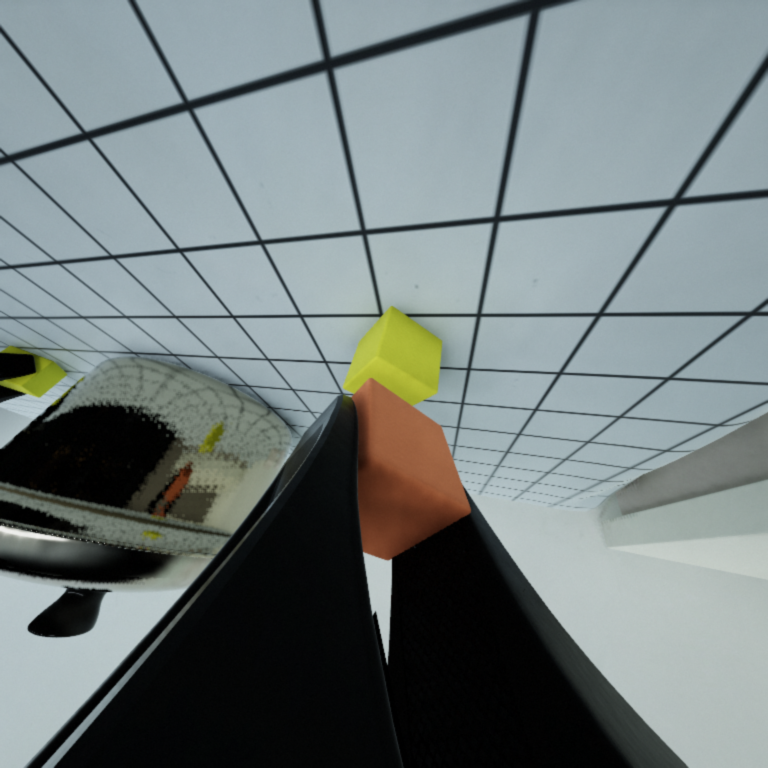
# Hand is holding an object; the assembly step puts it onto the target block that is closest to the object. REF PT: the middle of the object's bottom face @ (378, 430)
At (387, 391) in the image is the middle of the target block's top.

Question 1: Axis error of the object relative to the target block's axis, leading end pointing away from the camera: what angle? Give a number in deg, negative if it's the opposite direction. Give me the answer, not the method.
25.1
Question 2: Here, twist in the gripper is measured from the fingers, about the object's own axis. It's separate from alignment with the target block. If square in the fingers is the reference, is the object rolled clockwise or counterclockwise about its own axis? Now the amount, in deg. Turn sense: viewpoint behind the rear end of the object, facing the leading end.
0.2 degrees counterclockwise
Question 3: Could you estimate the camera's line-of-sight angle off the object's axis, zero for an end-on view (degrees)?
43.0
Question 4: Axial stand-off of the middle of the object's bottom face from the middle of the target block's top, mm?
26 mm
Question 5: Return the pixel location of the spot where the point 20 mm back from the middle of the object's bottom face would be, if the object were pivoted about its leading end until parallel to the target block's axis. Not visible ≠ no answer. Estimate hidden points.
(365, 486)
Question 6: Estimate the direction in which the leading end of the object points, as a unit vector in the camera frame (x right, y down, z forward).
[-0.04, -0.53, 0.85]
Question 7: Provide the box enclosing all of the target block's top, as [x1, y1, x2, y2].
[341, 356, 439, 415]
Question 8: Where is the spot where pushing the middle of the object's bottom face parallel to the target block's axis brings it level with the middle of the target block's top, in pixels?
(391, 375)
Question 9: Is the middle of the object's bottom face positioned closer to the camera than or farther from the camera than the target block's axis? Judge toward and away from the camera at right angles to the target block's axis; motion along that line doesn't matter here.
closer
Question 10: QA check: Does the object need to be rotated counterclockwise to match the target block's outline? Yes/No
Yes
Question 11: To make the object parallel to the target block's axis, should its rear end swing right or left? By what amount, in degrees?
10.3 degrees left
